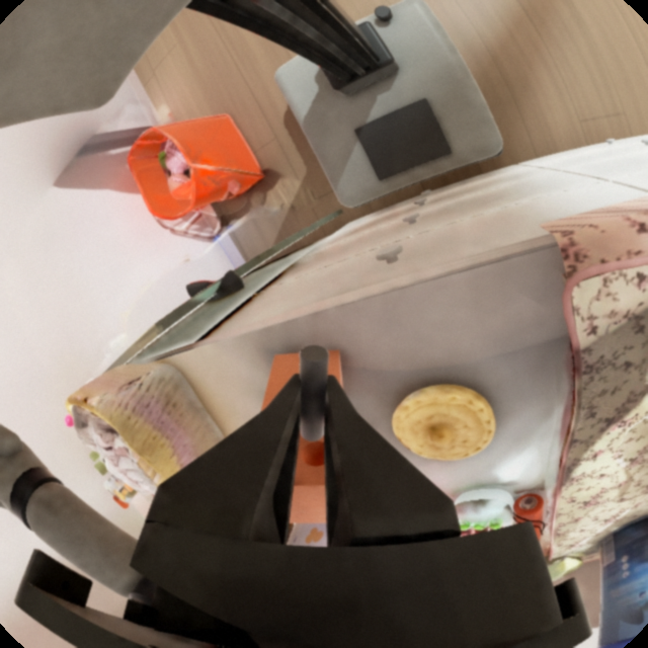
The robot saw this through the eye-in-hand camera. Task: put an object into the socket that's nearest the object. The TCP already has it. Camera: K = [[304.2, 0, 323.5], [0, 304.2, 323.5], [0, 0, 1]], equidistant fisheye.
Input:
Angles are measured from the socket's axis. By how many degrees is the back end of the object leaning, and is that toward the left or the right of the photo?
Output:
9°, toward the right.
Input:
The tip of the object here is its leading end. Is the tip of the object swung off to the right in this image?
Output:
No.
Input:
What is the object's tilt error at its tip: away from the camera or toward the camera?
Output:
The tip is off by 3° away from the camera.
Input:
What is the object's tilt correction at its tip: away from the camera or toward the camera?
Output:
The tip needs 3° toward the camera.
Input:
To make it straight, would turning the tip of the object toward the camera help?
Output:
Yes
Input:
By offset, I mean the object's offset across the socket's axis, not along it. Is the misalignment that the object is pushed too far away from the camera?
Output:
No
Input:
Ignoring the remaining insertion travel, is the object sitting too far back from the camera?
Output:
No.
